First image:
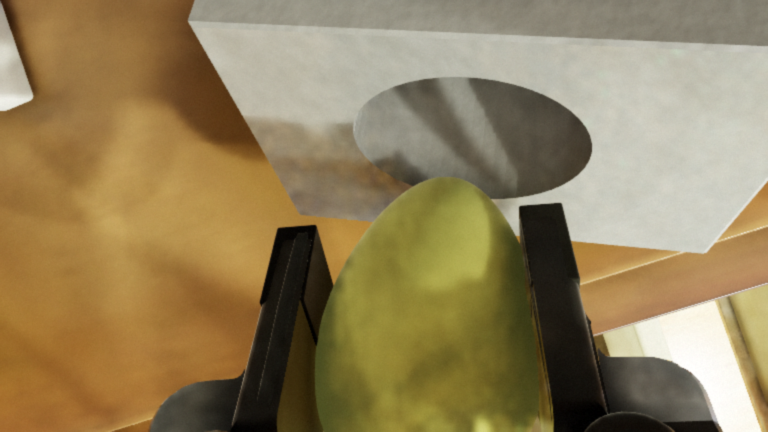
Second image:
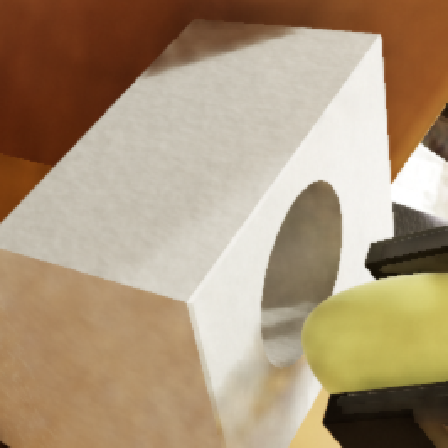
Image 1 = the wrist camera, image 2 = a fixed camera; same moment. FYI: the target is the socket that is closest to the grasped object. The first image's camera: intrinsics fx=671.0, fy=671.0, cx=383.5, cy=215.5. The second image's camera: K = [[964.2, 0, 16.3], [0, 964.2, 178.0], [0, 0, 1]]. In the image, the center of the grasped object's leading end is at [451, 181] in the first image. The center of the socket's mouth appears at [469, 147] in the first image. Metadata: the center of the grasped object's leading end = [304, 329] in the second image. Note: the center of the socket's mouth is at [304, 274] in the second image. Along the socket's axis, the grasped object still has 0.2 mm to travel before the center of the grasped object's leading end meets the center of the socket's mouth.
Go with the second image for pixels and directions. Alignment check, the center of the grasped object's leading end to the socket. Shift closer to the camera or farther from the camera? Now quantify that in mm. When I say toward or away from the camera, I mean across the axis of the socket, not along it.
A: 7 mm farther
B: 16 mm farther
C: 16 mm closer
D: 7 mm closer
D
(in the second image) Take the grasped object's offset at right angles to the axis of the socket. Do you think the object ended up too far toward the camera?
No
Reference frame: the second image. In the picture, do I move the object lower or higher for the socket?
Move it higher in the picture.
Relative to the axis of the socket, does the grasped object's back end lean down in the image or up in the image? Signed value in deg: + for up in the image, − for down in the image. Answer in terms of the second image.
0
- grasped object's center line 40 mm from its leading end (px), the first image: [423, 406]
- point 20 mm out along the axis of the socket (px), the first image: [455, 261]
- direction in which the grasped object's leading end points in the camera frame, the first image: [0.15, -0.91, 0.39]
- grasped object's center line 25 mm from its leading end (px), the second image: [430, 364]
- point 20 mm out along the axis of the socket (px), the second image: [405, 299]
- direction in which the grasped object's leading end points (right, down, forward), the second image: [-0.77, -0.17, 0.61]
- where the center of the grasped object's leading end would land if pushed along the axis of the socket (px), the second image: [303, 328]
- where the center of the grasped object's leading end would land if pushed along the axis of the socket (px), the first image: [451, 180]
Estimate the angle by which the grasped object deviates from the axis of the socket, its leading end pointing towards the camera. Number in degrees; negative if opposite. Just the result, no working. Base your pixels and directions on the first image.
0
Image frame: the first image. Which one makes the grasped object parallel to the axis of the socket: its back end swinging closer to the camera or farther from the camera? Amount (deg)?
0°
